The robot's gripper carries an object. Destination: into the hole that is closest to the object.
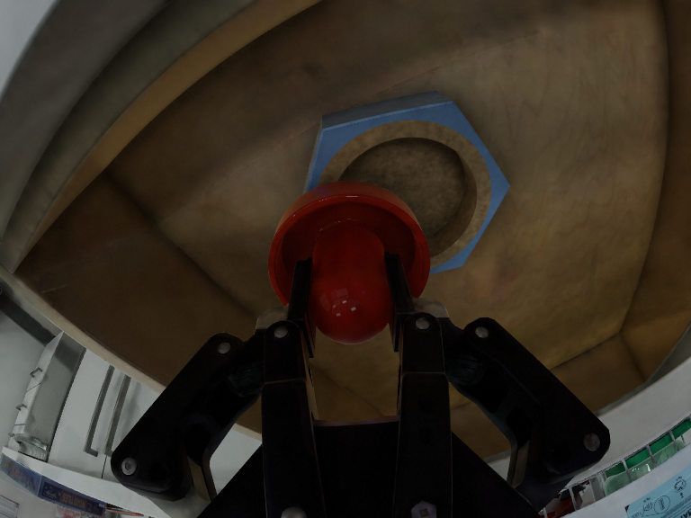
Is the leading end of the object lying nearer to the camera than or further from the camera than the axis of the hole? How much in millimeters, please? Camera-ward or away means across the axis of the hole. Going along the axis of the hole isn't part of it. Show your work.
Leading end at (348, 251), hole at (406, 209)
Gap along the axis ≈ 8.5 mm
Pushed straight in, it lands at (347, 240)
Its miss has a component of 17.0 px further from the camera
Scale that way ≈ 1.6 px/mm
Offset = 17.0 / 1.6 = 10.6 mm
Final answer: further, 10.6 mm
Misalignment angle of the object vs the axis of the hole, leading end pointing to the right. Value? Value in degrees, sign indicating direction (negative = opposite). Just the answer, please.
0
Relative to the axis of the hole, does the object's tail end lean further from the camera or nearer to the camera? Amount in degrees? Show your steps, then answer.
If it were straight, the object would be seen about 40° from end-on
It's seen about 30° from end-on
Its tail end leans 40 - 30 = 10° nearer to the camera, so its leading end points further from the camera
Final answer: nearer, 10 degrees
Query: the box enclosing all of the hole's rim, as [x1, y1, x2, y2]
[330, 137, 477, 265]
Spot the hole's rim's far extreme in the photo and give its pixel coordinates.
(415, 263)
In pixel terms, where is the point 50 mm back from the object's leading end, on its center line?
(351, 318)
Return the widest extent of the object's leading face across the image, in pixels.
147 px
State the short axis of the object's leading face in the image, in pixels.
128 px
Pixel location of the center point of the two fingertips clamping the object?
(350, 271)
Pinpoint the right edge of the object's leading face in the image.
(421, 234)
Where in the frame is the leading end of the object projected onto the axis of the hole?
(410, 218)
